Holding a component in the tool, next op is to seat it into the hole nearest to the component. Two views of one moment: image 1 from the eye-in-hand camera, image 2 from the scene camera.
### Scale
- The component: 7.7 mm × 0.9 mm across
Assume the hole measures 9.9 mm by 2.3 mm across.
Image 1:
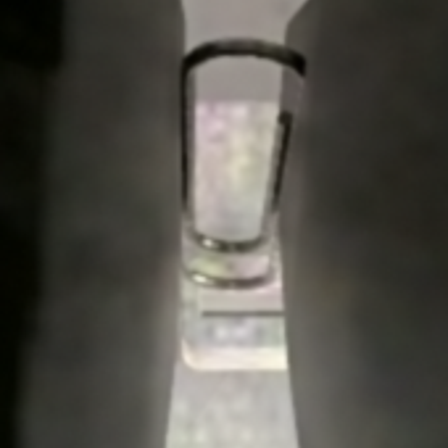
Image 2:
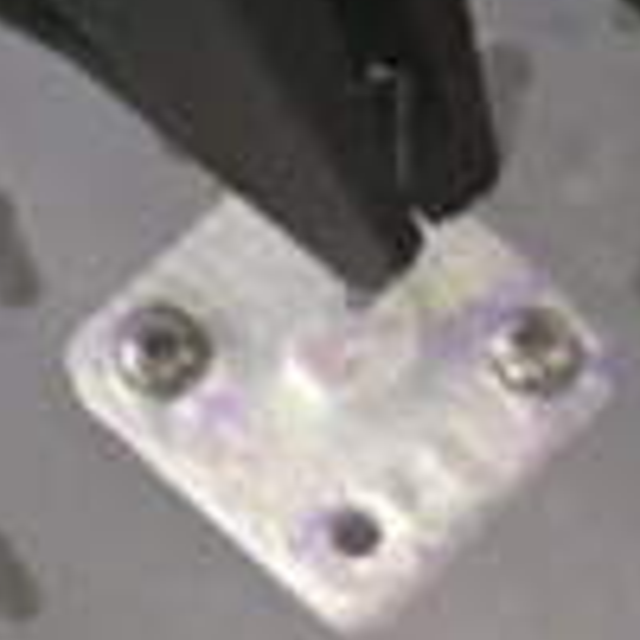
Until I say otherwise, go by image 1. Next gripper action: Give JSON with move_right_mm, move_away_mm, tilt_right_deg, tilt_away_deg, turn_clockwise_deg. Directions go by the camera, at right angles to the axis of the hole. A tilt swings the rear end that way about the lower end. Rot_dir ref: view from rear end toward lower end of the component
{"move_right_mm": 3.2, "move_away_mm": -0.3, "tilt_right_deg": -1, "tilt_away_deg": 0, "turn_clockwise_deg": -6}
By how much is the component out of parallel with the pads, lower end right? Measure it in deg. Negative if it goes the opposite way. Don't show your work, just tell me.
0.1
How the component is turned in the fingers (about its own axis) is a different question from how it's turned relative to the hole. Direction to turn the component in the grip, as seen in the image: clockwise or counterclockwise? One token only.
counterclockwise
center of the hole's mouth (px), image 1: (266, 301)
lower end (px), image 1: (223, 285)
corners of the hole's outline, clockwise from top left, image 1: (200, 286), (331, 285), (332, 316), (199, 316)
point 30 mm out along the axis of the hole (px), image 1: (292, 121)
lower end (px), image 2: (377, 297)
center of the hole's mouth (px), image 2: (349, 326)
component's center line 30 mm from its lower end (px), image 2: (379, 107)
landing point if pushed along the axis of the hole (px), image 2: (377, 307)
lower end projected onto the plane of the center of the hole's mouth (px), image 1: (223, 293)
